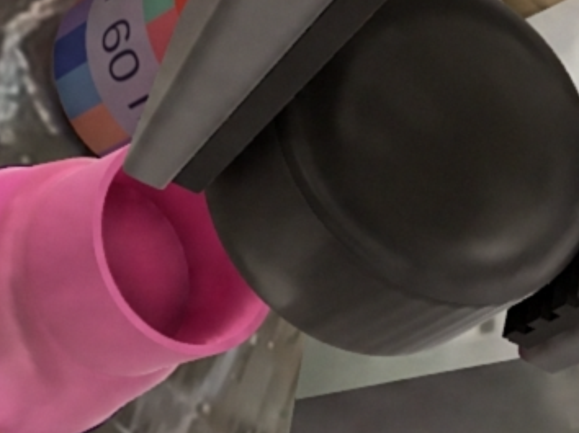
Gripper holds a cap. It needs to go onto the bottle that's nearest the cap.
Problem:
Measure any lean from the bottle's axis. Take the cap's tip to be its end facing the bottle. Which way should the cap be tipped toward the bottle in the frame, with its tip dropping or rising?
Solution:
rising
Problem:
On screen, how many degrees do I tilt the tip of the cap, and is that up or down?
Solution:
11°, up
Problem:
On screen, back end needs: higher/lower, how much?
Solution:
Lower, 11°
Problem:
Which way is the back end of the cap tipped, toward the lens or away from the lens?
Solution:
Toward the lens
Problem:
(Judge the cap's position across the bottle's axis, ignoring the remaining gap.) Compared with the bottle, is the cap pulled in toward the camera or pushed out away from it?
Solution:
Pulled in
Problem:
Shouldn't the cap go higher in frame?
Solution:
Yes
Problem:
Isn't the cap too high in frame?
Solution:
No
